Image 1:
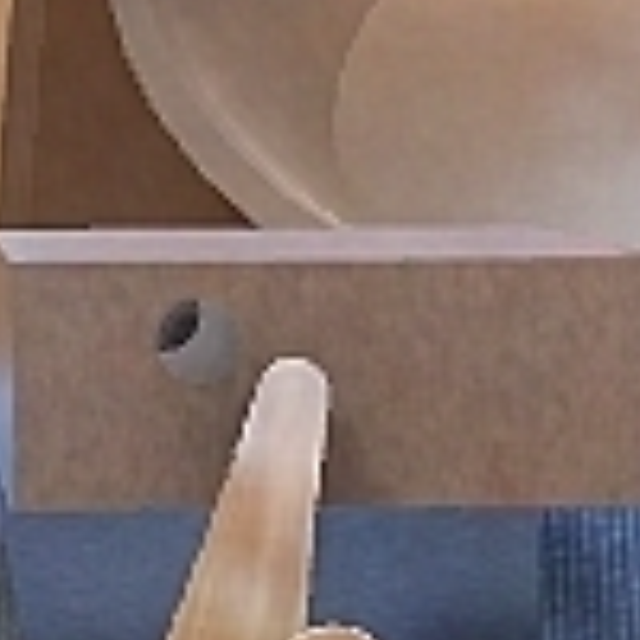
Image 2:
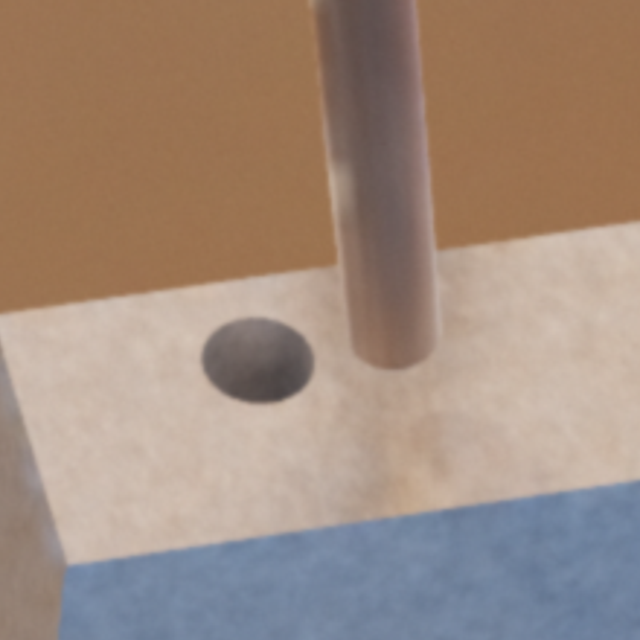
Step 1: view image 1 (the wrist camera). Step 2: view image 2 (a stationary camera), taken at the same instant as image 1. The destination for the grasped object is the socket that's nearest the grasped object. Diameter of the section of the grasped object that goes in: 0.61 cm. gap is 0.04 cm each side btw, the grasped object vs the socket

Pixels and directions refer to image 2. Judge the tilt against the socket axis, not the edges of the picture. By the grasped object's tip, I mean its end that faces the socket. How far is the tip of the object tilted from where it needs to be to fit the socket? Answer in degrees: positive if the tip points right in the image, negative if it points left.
+7°
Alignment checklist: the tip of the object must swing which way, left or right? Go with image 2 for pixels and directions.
left
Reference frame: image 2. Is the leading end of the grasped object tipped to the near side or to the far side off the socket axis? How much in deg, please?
7° to the far side
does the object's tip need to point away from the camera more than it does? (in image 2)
no
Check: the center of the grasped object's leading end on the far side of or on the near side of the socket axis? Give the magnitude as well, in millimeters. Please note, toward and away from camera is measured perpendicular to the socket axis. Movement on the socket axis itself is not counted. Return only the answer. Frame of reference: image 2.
1.2 mm to the near side
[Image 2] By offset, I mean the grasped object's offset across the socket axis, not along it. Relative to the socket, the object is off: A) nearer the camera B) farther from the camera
A
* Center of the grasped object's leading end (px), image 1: (293, 391)
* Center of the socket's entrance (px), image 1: (198, 340)
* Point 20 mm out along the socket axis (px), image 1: (221, 358)
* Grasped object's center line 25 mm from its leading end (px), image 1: (281, 443)
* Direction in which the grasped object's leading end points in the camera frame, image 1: [0.12, 0.03, 0.99]
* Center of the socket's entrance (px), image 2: (258, 360)
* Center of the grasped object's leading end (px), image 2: (395, 343)
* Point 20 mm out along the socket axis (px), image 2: (280, 142)
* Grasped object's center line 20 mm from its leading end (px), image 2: (377, 151)
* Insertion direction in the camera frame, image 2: [-0.07, 0.65, 0.75]
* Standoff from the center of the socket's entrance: 4.4 mm
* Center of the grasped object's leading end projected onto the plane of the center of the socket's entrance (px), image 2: (389, 390)
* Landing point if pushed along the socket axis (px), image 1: (287, 387)
